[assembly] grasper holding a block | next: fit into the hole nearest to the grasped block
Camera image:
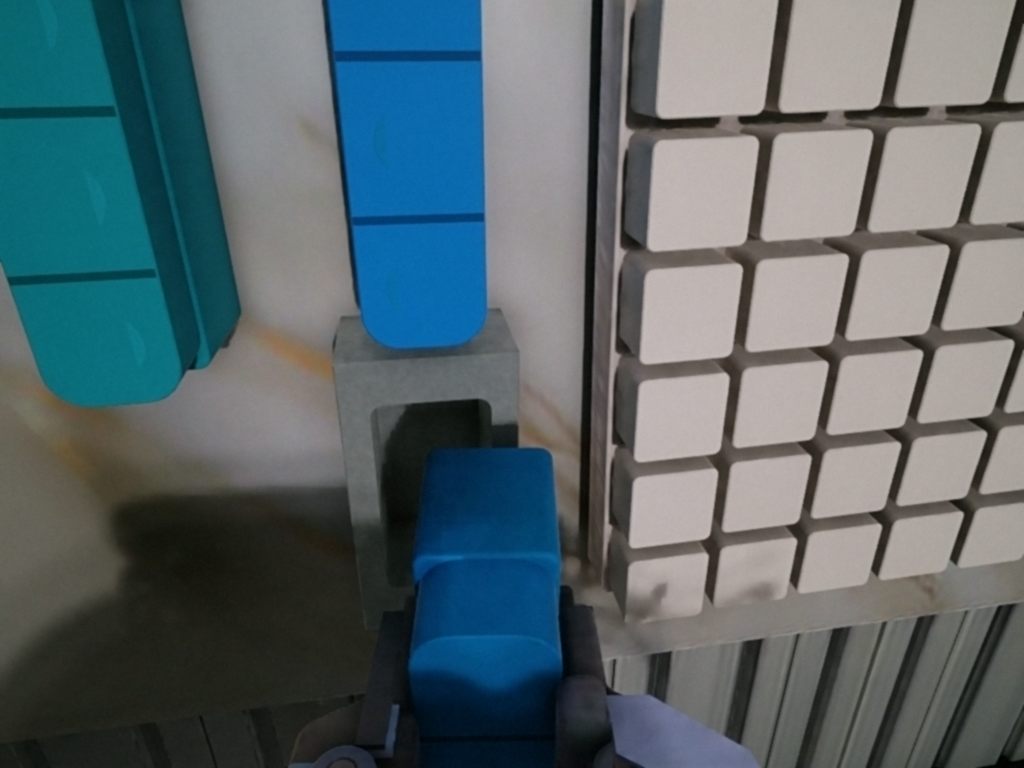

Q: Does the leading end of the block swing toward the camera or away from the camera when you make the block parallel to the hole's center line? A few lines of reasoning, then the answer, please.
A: If it were straight, the block would be seen about 40° from end-on
It's seen about 43° from end-on
Its rear end leans 43 - 40 = 3° away from the camera, so its leading end points toward the camera
Final answer: away
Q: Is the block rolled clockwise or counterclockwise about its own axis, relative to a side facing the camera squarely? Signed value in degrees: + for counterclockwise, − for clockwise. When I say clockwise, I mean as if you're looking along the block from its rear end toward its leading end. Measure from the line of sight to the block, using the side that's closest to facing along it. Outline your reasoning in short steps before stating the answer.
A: Across its leading end, its midline runs from [432, 543] to [550, 541]
Square to the camera, that would run from [432, 541] to [550, 543]
So it's rolled about 2° counterclockwise
Final answer: 2
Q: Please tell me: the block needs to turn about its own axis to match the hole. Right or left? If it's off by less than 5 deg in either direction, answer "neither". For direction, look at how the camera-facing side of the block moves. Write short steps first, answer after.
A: Across its leading end, its midline runs from [432, 543] to [550, 541]
Matched to the hole, that would run from [432, 542] to [550, 542]
So it's rolled about 1° left
Final answer: neither
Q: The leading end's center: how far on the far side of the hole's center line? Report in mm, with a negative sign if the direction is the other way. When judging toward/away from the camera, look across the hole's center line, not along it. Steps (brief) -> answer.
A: Leading end at [491, 542], hole at [436, 498]
Gap along the axis ≈ 21.5 mm
Pushed straight in, it lands at [481, 497]
Its miss has a component of 6.0 px away from the camera
Scale that way ≈ 2.71 px/mm
Offset = 6.0 / 2.71 = 2.2 mm
Final answer: 2.2
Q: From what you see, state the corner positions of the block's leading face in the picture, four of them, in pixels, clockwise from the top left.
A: [424, 447], [553, 446], [547, 621], [439, 623]
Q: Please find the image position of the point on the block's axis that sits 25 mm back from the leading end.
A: [490, 614]
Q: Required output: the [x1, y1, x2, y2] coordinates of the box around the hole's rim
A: [368, 397, 493, 588]
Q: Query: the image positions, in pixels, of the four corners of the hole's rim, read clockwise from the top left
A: [368, 406], [491, 397], [493, 577], [387, 588]
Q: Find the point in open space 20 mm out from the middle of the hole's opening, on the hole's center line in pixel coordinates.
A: [440, 541]
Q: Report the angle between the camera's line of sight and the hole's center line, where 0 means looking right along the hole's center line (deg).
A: 36
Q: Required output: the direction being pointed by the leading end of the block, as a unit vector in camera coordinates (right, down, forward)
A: [-0.01, -0.50, 0.86]
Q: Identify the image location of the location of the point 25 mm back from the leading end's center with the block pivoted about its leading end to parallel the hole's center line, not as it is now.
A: [504, 608]
